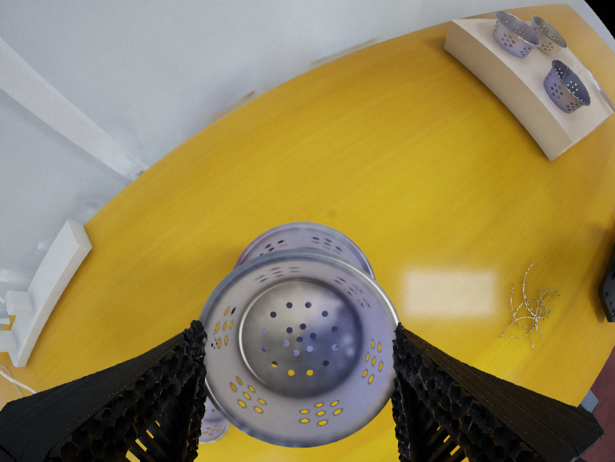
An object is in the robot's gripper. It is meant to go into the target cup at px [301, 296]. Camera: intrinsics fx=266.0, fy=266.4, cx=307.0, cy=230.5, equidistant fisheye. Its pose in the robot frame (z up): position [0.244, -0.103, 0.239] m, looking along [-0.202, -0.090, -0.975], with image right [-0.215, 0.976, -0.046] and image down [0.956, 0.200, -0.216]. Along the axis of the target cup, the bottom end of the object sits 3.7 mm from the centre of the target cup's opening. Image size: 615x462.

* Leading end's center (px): (299, 339)
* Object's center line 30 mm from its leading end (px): (298, 353)
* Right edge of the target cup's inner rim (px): (372, 295)
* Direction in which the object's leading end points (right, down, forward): [-0.02, 0.24, 0.97]
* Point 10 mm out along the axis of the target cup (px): (300, 296)
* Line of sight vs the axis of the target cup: 4°
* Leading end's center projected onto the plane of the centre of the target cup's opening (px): (300, 338)
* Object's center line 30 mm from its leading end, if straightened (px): (293, 354)
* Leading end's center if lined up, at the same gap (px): (301, 296)
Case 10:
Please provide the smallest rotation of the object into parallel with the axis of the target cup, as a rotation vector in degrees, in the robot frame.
[3, 2, 0]
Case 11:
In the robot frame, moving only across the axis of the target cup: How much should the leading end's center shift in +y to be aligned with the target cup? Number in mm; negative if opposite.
-3.7
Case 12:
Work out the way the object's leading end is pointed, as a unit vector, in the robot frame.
[0.03, -0.06, -1.00]
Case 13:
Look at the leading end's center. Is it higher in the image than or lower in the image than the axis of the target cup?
Lower
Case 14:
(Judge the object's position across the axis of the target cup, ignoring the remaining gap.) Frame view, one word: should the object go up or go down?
up
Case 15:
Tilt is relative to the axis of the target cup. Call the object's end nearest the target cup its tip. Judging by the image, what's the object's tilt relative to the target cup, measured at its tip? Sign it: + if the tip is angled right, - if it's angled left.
-4°
